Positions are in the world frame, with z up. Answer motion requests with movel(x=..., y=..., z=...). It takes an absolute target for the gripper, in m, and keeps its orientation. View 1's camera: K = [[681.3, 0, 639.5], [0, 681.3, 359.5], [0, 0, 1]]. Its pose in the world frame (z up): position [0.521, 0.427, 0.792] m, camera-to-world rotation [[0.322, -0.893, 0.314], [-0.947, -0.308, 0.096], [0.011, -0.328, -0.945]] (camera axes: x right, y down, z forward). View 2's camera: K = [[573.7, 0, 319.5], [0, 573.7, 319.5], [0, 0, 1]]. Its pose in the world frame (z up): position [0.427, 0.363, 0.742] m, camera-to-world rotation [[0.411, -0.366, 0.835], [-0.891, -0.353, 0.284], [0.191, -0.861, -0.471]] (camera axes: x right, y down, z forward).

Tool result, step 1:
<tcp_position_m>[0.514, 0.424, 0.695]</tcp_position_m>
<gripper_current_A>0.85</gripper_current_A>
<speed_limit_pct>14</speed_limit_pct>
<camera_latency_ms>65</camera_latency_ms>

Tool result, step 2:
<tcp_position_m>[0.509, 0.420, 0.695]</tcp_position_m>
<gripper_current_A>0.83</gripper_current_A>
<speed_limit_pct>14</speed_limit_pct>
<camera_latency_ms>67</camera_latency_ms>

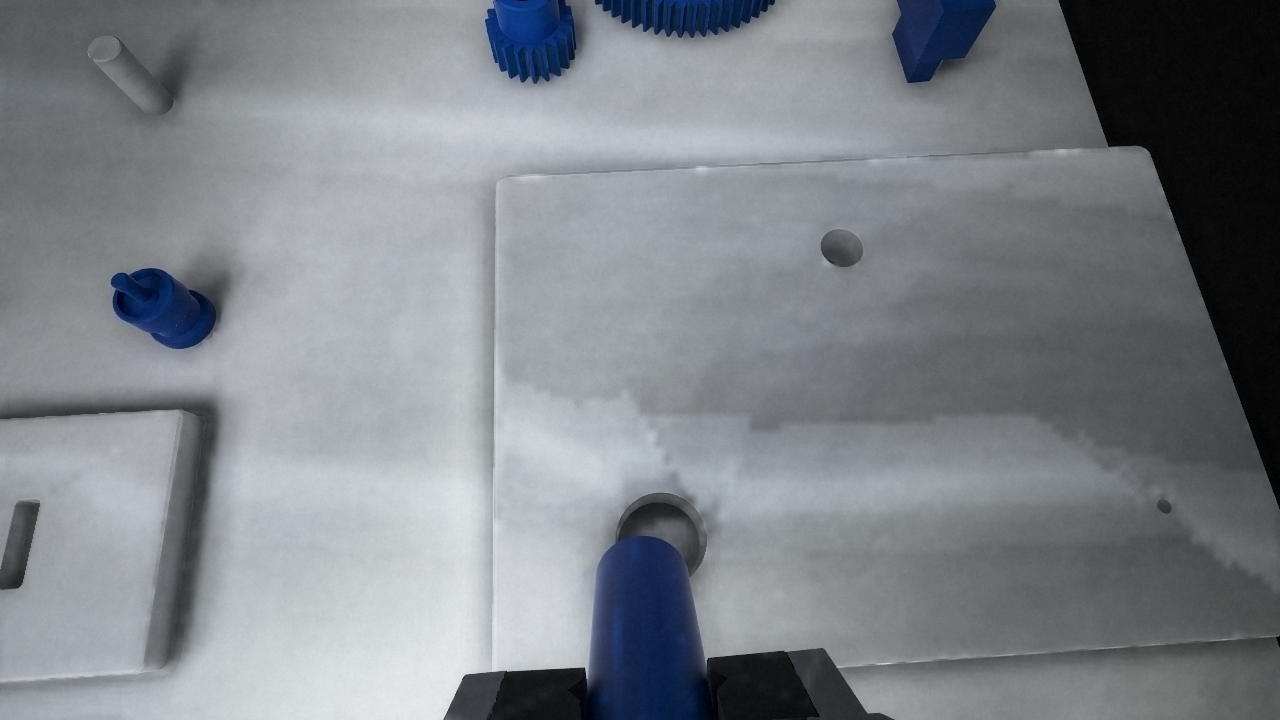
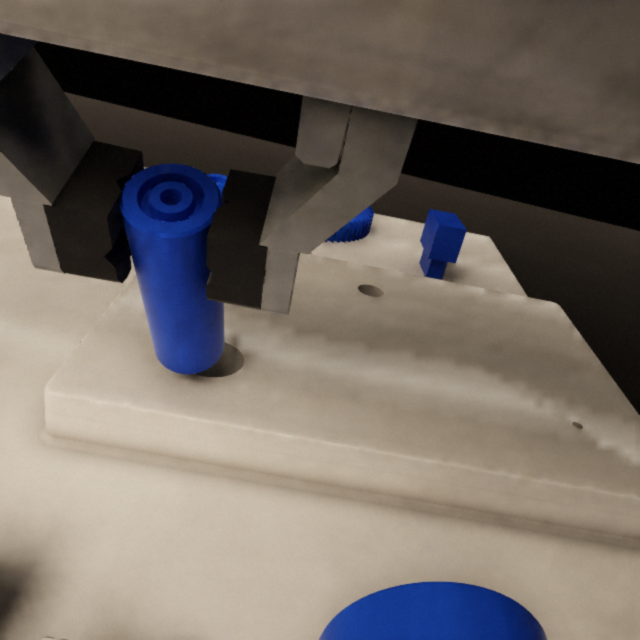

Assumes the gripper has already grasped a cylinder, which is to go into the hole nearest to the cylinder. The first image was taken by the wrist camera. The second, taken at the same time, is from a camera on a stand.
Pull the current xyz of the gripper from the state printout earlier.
[0.509, 0.420, 0.695]
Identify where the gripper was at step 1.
[0.514, 0.424, 0.695]
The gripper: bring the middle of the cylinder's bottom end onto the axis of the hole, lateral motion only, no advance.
movel(x=0.517, y=0.419, z=0.695)
